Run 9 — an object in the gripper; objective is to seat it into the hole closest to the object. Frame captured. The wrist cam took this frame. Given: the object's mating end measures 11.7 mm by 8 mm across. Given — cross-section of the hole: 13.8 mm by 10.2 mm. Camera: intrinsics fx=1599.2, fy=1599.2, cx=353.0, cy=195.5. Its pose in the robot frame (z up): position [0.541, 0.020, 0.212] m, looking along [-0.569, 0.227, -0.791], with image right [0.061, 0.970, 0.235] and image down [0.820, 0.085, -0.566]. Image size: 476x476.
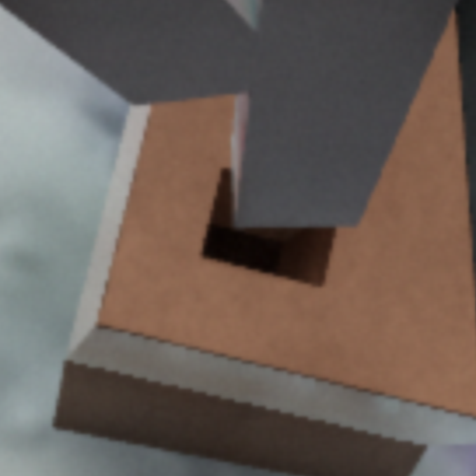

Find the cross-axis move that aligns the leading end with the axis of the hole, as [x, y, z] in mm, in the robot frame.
[-1.2, 4.1, 0.6]

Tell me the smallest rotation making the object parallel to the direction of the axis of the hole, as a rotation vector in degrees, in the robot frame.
[-6, 4, 3]

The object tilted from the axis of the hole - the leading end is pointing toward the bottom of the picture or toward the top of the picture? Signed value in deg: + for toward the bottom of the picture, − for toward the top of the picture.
+5

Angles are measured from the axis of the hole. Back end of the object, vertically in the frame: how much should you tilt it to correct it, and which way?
5°, down

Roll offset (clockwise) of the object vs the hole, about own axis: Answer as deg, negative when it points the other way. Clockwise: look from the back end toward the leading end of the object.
-14

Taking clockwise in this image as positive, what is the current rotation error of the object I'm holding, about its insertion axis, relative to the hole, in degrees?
-14°

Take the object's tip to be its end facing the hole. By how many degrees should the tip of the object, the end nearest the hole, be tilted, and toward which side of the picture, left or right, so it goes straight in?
7° to the left

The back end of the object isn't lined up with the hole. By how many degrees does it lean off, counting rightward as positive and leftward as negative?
-7°

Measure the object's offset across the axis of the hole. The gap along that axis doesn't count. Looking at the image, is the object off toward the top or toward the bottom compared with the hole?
It's off toward the bottom of the image.

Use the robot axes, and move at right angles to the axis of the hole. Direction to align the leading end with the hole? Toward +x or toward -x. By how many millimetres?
1 mm -x

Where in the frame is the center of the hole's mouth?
(272, 227)

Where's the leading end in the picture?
(294, 183)

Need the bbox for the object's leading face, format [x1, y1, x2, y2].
[231, 140, 357, 228]

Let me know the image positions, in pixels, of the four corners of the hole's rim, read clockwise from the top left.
(222, 166), (342, 199), (323, 287), (200, 256)

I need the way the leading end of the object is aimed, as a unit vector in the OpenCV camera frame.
[-0.12, 0.25, 0.96]

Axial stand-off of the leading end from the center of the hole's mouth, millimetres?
Hard to tell from nearly end-on: about 21 to 39 mm. A side view would settle it.

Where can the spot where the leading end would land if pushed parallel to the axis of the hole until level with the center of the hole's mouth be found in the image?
(235, 236)

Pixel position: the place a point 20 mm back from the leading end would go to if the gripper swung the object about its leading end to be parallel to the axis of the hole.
(346, 137)
